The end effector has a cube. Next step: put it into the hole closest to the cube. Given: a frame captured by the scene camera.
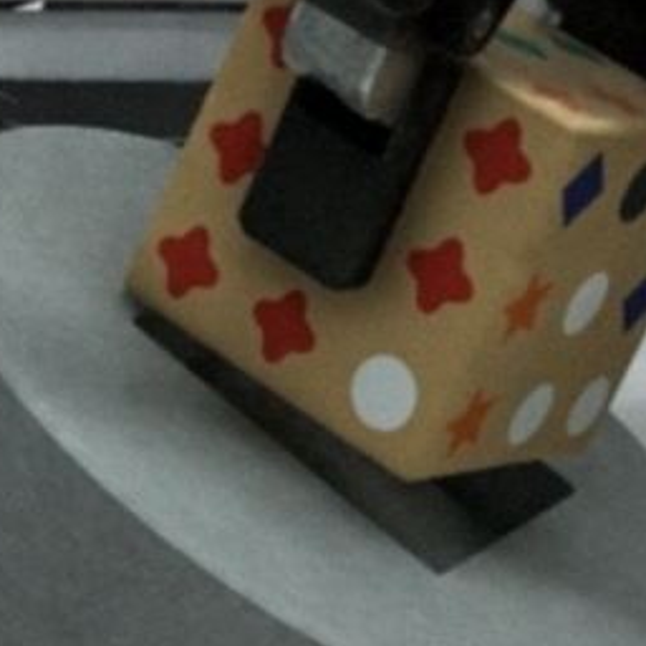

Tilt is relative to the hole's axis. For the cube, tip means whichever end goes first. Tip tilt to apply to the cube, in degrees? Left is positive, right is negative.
+8°

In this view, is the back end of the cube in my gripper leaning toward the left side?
Yes

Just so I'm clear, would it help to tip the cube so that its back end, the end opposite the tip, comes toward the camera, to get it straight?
Yes

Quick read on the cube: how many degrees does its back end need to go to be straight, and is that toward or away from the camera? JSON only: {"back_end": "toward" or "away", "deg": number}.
{"back_end": "toward", "deg": 4}

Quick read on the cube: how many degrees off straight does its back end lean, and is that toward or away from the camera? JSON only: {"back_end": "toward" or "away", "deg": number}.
{"back_end": "away", "deg": 4}

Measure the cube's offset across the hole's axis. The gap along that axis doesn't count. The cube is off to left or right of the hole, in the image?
Left
